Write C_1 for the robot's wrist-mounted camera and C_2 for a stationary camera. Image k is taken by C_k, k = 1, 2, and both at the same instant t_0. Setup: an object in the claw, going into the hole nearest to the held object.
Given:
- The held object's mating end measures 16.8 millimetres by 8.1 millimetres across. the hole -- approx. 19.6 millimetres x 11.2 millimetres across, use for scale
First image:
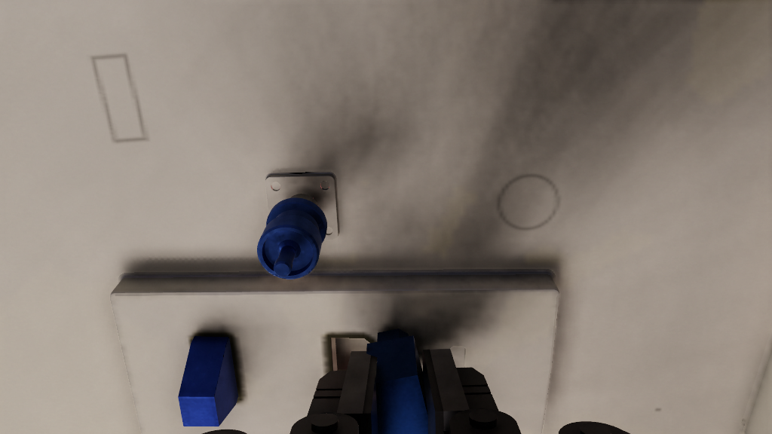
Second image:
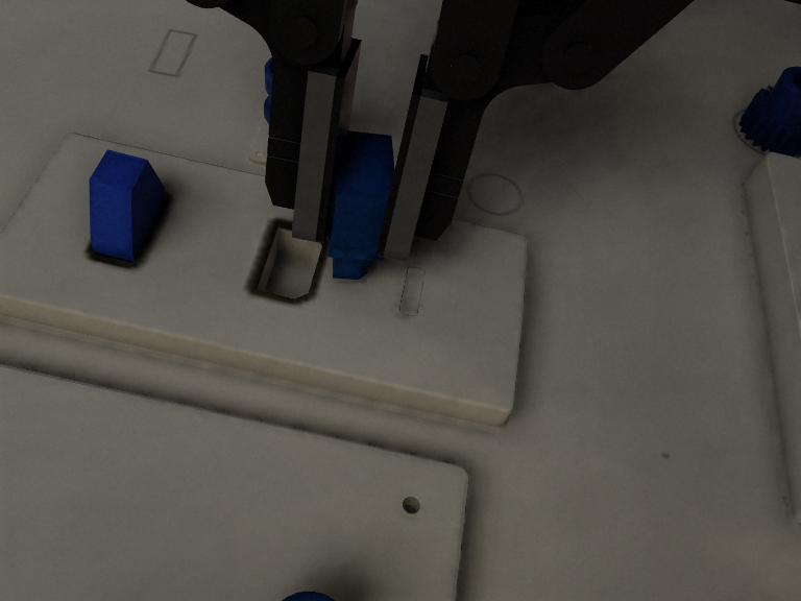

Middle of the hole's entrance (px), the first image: (353, 367)
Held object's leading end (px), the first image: (398, 356)
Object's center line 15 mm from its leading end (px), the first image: (399, 390)
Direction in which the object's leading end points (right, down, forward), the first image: [0.00, -0.33, 0.94]
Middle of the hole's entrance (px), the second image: (291, 260)
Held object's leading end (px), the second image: (349, 252)
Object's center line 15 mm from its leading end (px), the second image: (358, 203)
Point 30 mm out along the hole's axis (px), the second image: (296, 165)
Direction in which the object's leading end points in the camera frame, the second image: [-0.17, 0.65, 0.74]
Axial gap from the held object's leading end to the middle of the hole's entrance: 1.5 mm
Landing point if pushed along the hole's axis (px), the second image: (349, 256)
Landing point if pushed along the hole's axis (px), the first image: (398, 352)
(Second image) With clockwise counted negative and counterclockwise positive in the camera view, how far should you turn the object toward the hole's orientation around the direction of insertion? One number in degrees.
-12°
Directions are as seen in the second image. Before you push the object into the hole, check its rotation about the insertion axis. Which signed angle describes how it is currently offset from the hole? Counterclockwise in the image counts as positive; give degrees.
+12°
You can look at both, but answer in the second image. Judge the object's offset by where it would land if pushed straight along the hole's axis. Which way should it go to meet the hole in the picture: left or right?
Left
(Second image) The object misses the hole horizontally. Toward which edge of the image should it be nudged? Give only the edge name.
left
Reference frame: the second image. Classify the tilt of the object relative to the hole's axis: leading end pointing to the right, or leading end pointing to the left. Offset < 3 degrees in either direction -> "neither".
neither
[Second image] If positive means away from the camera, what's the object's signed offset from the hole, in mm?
+3.1 mm
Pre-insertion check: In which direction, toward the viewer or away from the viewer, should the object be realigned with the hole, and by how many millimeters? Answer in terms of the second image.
Toward the viewer, 3.1 mm
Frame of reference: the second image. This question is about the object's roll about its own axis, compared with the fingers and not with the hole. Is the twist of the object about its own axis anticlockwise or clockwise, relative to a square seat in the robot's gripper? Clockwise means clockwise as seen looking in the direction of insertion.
Anticlockwise
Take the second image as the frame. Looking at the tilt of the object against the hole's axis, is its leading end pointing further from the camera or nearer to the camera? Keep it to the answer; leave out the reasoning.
Nearer
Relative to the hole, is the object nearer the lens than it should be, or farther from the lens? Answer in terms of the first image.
Nearer
